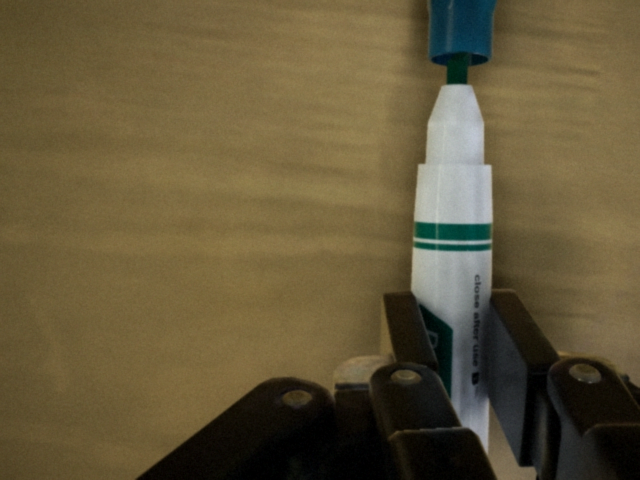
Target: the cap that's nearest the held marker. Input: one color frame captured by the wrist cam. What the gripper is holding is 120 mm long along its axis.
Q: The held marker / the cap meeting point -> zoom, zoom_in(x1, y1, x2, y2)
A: zoom_in(390, 0, 570, 180)
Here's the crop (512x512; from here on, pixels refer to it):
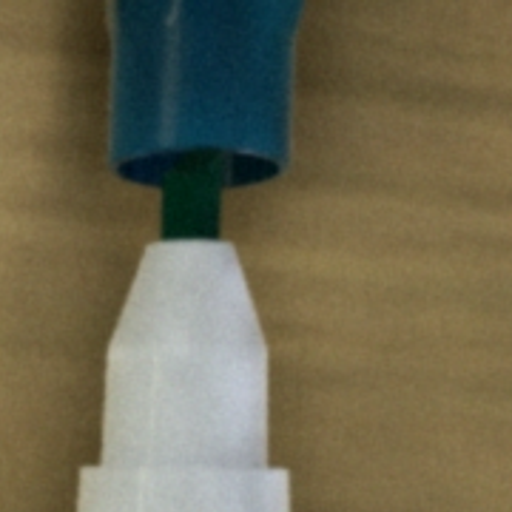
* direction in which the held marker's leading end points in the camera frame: [0.01, -1.00, -0.08]
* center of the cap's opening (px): (198, 170)
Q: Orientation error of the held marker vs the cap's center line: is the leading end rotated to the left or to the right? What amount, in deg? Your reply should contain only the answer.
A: 0°
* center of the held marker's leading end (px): (197, 145)
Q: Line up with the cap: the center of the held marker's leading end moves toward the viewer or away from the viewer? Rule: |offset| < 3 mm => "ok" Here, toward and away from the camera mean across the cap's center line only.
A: away
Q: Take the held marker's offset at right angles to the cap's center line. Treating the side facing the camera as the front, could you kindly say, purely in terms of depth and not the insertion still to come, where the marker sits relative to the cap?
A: In front of it
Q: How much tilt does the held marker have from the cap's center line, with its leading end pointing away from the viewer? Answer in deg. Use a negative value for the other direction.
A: -5
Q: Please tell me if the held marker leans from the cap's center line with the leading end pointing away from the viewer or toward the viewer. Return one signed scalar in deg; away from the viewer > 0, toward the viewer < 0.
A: -5
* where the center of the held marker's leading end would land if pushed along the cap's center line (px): (198, 138)
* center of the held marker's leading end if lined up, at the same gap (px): (197, 176)
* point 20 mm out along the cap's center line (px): (189, 417)
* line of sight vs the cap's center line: 76°
